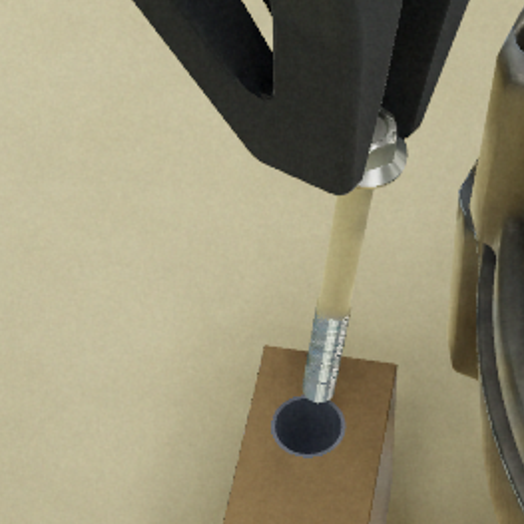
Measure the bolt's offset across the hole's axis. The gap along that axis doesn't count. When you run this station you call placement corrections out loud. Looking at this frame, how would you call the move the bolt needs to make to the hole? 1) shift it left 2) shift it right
1

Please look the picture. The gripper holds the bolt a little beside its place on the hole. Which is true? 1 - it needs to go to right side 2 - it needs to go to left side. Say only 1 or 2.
2

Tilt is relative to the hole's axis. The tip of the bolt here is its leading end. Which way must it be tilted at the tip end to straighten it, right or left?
right

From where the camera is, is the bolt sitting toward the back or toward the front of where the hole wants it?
back

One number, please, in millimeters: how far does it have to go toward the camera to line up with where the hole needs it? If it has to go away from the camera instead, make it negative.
+5 mm

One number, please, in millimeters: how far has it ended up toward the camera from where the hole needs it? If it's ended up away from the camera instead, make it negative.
-5 mm

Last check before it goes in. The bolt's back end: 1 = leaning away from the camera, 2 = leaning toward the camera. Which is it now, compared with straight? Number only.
2

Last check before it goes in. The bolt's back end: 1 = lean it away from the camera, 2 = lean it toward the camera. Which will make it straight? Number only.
1

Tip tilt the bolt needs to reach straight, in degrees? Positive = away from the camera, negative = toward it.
-4°
